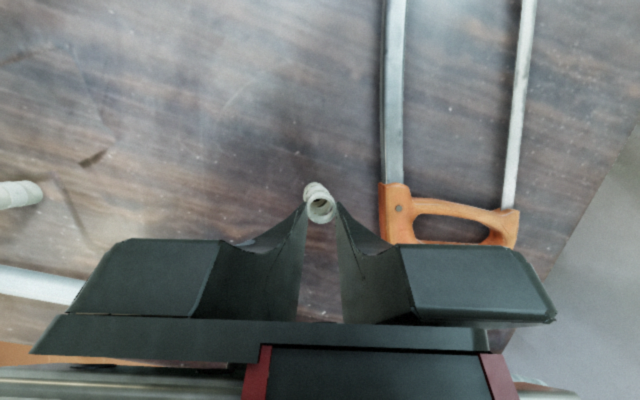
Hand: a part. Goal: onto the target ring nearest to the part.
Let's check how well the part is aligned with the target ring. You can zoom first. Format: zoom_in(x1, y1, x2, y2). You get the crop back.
zoom_in(270, 170, 370, 270)
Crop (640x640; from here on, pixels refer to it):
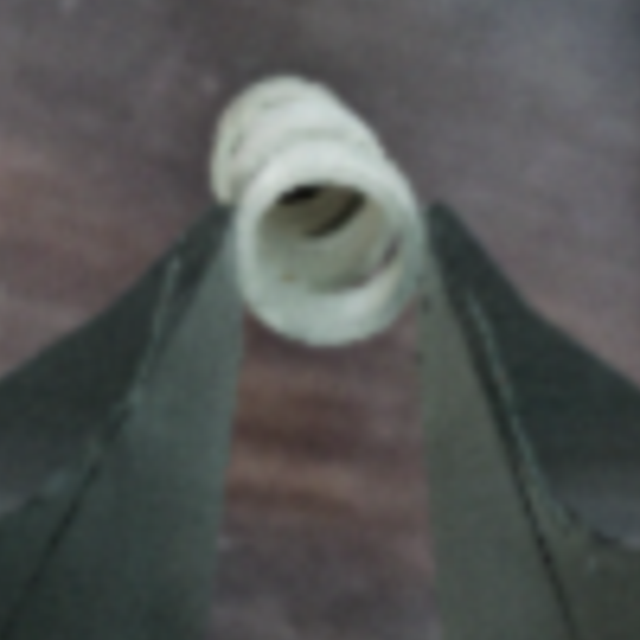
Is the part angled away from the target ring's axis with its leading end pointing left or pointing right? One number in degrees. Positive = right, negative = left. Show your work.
Leading end at (328, 226)
10 mm back along its center line: (326, 255)
If it were straight, that would be at (334, 249)
The difference has a component of 8.3 px left
At about 9.08 px/mm, that's 8.3 / 9.08 = 0.9 mm
Its tail end leans asin(0.9 / 10) = 5° that way, so its leading end points right
So: 5
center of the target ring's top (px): (311, 212)
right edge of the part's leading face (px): (419, 227)
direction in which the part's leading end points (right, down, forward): [0.04, -0.30, 0.95]
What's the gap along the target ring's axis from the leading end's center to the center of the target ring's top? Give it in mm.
Unclear when looking along the axis: probably 0 to 13 mm. A side view would help.
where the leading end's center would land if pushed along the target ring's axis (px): (326, 215)
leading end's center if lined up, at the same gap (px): (314, 223)
